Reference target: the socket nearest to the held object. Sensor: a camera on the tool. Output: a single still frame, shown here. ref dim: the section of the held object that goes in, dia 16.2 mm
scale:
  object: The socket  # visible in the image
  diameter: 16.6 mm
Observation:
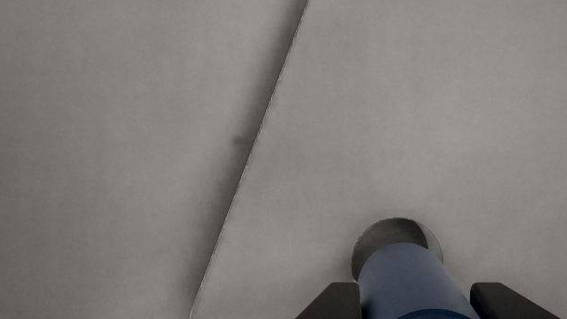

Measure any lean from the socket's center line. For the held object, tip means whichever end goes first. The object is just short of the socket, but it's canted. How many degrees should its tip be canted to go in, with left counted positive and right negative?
+5.2°
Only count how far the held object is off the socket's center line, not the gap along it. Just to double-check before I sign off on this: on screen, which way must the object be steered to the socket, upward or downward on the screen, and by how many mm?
Upward, 3.4 mm
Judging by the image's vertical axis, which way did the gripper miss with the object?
Down
